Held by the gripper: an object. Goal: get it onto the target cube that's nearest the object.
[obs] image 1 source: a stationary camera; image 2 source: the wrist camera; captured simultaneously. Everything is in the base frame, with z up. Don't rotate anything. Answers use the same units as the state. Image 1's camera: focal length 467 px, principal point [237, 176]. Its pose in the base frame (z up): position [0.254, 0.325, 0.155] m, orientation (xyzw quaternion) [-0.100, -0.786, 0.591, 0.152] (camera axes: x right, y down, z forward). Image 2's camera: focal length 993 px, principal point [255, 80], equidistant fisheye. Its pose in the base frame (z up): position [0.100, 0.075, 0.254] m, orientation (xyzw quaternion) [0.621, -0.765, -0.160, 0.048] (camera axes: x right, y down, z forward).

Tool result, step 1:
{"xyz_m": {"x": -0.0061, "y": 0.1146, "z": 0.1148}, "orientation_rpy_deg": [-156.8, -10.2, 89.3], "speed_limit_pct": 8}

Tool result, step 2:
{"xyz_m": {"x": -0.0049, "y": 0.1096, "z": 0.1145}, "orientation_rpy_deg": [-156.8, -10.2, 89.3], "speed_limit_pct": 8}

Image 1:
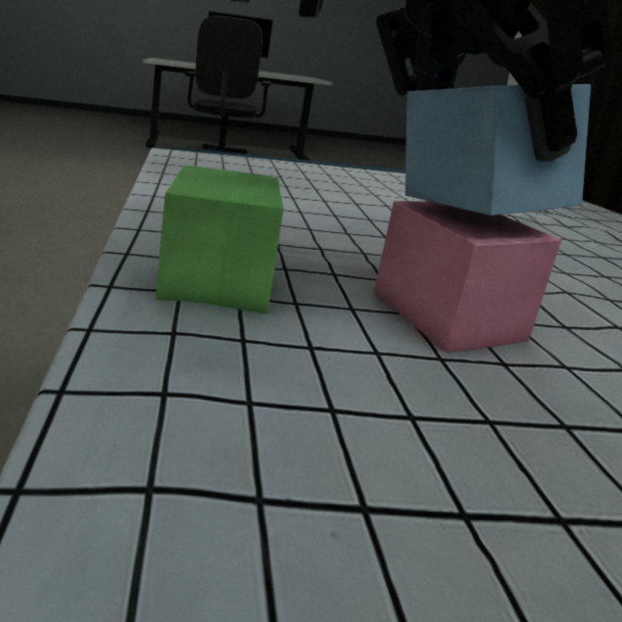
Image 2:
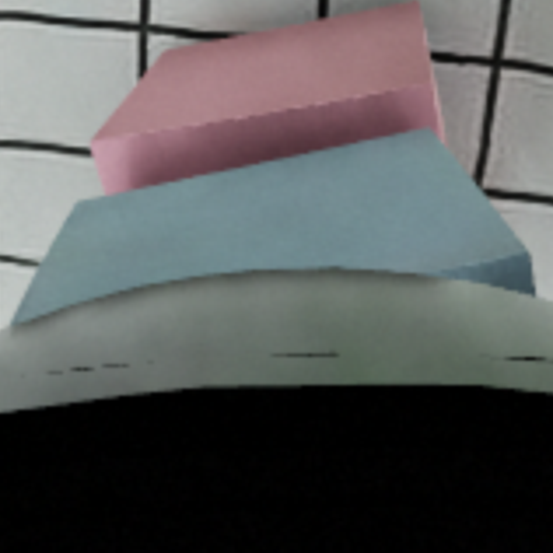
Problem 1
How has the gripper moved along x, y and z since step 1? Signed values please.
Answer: {"x": 0.0012, "y": -0.0050, "z": -0.0003}

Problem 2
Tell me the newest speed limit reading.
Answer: 8%
